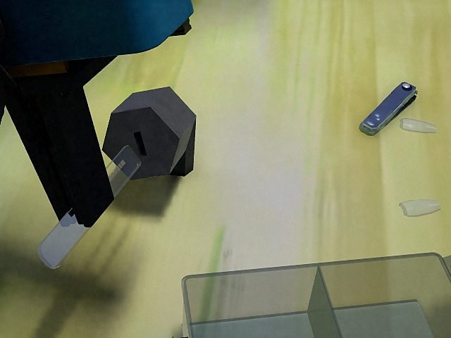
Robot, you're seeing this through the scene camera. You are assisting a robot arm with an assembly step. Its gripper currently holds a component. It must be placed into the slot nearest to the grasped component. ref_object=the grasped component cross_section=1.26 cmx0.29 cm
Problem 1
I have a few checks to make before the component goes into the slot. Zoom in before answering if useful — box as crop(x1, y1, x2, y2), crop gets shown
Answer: crop(80, 120, 180, 220)
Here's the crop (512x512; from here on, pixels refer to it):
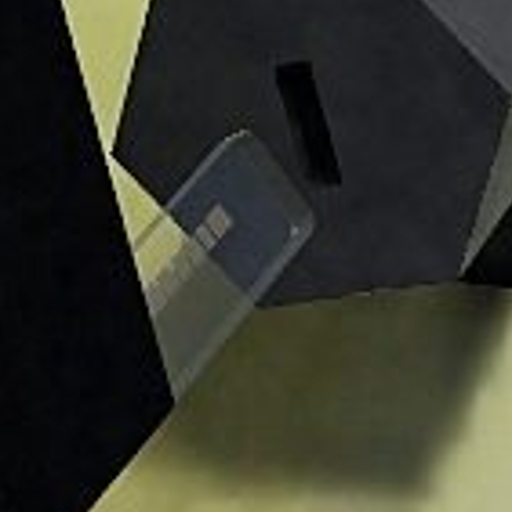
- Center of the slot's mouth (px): (307, 125)
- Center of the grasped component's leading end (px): (274, 177)
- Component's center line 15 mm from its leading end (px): (208, 255)
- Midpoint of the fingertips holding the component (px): (39, 470)
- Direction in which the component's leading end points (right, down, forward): [0.33, -0.52, 0.79]
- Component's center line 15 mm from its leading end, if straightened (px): (227, 231)
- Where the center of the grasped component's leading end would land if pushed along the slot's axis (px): (298, 149)
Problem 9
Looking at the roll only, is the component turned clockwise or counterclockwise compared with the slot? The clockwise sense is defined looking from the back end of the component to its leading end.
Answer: Counterclockwise
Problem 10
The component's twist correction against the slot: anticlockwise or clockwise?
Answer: The twist correction is clockwise.
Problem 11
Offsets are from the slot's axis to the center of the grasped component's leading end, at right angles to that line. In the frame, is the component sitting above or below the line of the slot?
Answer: Below
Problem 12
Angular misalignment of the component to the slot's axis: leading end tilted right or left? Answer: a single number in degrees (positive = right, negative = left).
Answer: 8.5
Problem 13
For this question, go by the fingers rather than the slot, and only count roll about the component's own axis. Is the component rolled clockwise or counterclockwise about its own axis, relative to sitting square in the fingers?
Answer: Counterclockwise
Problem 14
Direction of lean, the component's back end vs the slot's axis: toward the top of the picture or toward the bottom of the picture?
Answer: Down
